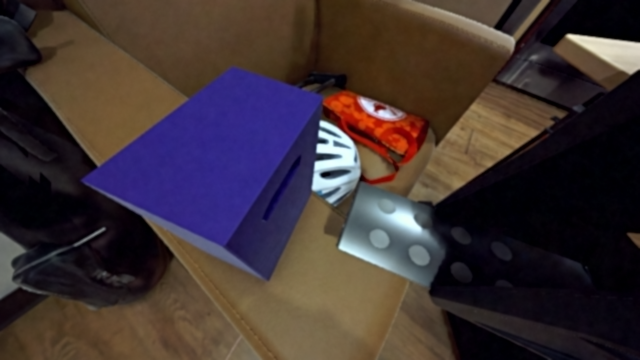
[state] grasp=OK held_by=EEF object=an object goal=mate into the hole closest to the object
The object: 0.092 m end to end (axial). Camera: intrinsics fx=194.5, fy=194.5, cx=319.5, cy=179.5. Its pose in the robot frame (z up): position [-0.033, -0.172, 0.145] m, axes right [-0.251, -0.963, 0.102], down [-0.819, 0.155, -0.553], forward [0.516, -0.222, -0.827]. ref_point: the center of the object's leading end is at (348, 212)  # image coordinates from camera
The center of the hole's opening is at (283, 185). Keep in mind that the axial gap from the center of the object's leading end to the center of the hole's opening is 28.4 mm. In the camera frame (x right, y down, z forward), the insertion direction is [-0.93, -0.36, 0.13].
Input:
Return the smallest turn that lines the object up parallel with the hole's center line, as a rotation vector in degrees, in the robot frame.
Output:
[0, 0, 0]

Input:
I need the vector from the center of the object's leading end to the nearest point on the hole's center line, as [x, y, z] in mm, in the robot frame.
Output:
[-1.8, 1.3, 4.7]

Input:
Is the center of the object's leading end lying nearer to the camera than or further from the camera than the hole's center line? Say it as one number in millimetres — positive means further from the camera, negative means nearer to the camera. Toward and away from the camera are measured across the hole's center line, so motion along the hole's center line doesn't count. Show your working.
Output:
Leading end at (348, 212), hole at (283, 185)
Gap along the axis ≈ 28.4 mm
Pushed straight in, it lands at (286, 187)
Its miss has a component of 3.4 px further from the camera
Scale that way ≈ 0.65 px/mm
Offset = 3.4 / 0.65 = 5.2 mm
Answer: 5.2

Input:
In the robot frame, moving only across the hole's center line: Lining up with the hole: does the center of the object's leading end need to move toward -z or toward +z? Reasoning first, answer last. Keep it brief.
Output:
Move toward the bottom of the picture ≈ -0.3 mm, along [-0.71, 0.52, -0.47]
Move further from the camera ≈ -5.2 mm, along [0.38, -0.28, -0.88]
z: -0.3 × -0.47 + -5.2 × -0.88 = 4.7 mm
Answer: +z

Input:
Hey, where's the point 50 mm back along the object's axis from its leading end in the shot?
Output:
(471, 261)

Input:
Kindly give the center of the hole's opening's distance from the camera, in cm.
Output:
8.1 cm

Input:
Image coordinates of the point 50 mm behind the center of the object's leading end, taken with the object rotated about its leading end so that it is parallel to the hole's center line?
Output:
(470, 261)

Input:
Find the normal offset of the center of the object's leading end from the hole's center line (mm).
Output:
5.2 mm
